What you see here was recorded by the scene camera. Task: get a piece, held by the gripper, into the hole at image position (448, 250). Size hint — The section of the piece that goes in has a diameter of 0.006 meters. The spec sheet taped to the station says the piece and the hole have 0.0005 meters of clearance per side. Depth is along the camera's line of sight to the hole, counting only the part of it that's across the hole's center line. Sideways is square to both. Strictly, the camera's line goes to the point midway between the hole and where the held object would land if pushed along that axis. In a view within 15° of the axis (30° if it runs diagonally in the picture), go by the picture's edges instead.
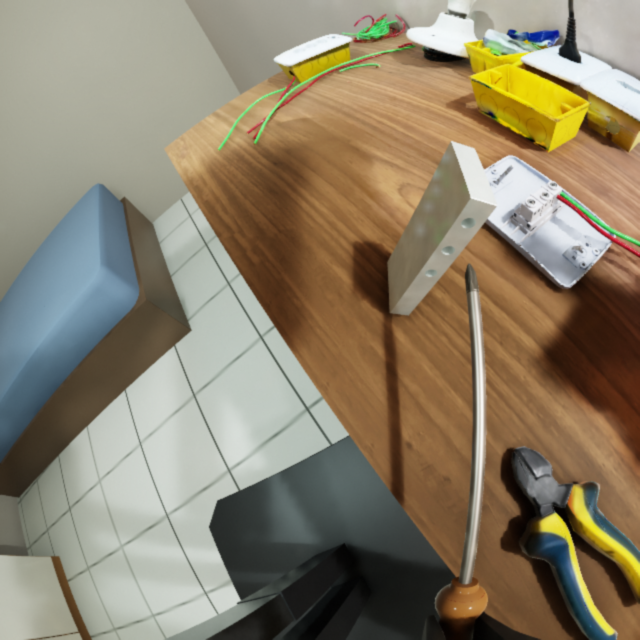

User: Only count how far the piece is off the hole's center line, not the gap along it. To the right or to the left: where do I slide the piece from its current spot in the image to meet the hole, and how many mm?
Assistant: To the left, 8.8 mm
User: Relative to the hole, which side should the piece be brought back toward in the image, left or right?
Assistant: Left
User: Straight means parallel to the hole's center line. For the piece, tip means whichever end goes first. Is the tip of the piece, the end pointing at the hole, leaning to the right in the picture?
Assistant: Yes
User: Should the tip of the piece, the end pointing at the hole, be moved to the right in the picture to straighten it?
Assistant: No
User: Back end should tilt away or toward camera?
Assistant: toward
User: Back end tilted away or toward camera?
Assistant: away
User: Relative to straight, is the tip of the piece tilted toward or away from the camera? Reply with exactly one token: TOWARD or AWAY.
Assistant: TOWARD
